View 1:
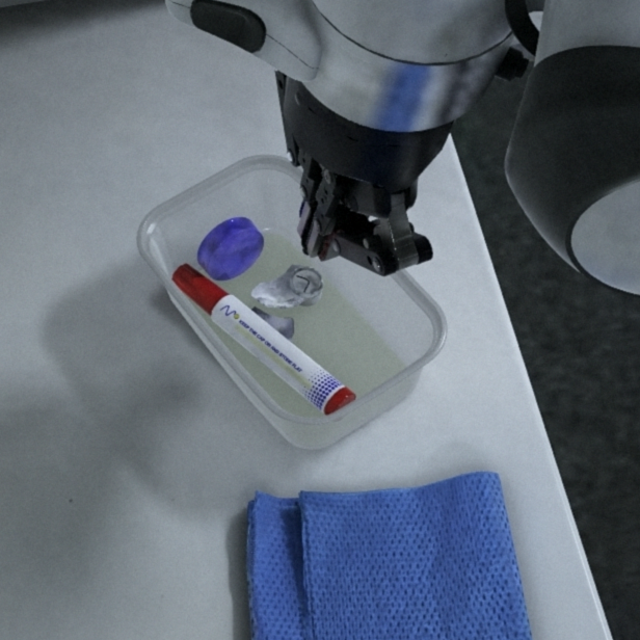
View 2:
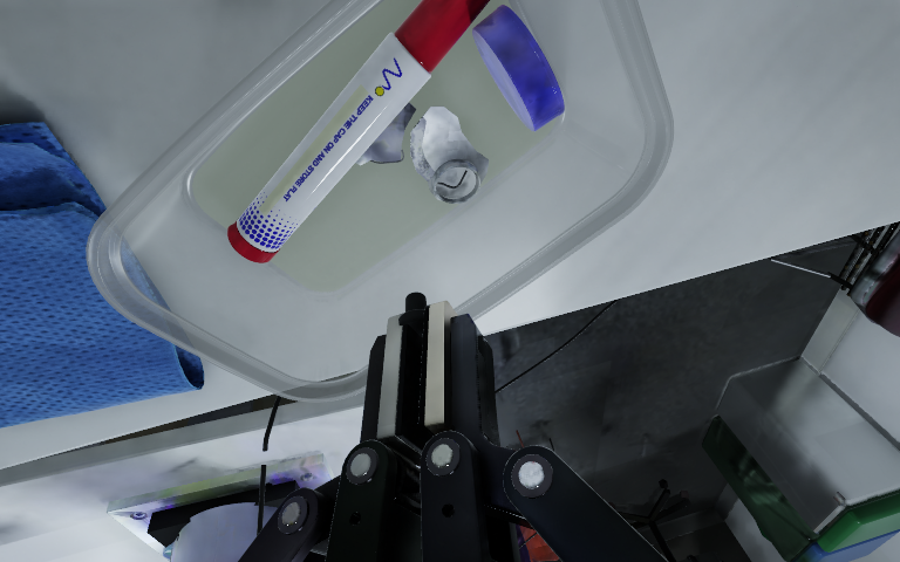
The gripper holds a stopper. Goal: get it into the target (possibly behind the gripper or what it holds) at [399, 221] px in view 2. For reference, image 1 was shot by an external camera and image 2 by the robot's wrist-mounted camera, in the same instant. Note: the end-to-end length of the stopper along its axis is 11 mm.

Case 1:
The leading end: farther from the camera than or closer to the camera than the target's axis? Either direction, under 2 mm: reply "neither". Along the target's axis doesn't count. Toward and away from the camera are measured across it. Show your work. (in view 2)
View 2: leading end at (415, 296), target at (399, 221)
View 1: leading end at (307, 251), target at (287, 279)
Let g be the gap along the axis, d the offset away from view 2's camera, and s the offset to the right in view 2
s ≈ -1.2 mm
In view 2 it looks 22.1 mm out along the axis: 0.53 g + 0.85 d + 0.01 s = 22.1
In view 1 it looks 11.5 mm across the axis (right is positive): 0.99 d - 0.12 s = 11.5
Solving: g = 23.3 mm, d = 11.5 mm
So: farther
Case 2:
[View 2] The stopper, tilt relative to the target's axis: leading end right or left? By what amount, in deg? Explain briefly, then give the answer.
Leading end at (415, 296)
10 mm back along its center line: (417, 325)
If it were straight, that would be at (421, 320)
The difference has a component of 5.8 px left
At about 3.63 px/mm, that's 5.8 / 3.63 = 1.6 mm
Its back end leans asin(1.6 / 10) = 9° that way, so its leading end points right
So: 9 degrees right
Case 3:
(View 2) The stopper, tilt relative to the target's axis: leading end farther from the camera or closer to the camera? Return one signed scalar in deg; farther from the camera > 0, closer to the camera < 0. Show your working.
If it were straight, the stopper would be seen about 42° from end-on
It's seen about 54° from end-on
Its back end leans 54 - 42 = 12° farther from the camera, so its leading end points closer to the camera
So: -12
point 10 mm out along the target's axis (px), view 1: (286, 268)
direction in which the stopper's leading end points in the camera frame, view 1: [-0.18, 0.42, 0.89]
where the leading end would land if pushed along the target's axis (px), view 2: (403, 251)
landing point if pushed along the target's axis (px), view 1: (308, 277)
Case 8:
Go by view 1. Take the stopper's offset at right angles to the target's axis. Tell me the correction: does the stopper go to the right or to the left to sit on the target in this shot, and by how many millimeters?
To the left, 11.5 millimeters
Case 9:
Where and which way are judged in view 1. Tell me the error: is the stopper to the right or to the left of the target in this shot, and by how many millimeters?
To the right, 11.5 millimeters
